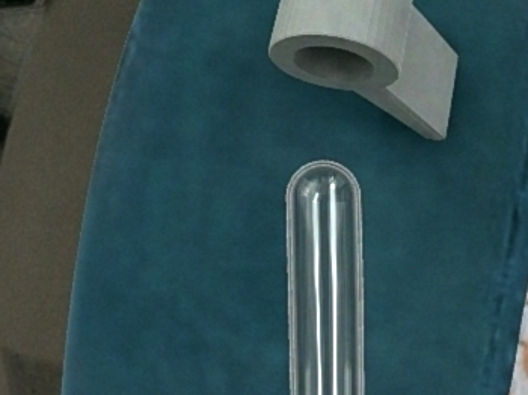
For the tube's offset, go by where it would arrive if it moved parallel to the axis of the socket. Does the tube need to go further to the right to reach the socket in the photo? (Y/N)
N
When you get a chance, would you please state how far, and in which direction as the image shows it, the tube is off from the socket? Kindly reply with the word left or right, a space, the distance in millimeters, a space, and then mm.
right 2.3 mm
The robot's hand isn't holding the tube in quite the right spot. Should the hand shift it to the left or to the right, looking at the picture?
It should shift it to the left.
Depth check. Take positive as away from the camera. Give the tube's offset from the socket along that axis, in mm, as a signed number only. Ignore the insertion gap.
-7.7
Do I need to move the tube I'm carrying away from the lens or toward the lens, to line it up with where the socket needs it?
I need to move it away from the lens.
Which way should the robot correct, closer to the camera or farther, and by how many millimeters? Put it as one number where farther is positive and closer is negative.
+7.7 mm
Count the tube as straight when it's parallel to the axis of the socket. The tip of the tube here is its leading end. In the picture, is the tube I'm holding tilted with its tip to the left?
Yes
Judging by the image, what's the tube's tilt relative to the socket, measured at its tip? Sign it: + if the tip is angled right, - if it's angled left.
-12°
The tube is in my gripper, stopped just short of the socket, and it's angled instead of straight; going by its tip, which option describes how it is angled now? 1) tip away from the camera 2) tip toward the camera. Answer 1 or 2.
1
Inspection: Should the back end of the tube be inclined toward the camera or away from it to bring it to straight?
The back end should be inclined 2° away from the camera.
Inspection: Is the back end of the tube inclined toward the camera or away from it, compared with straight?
The back end is inclined 2° toward the camera.
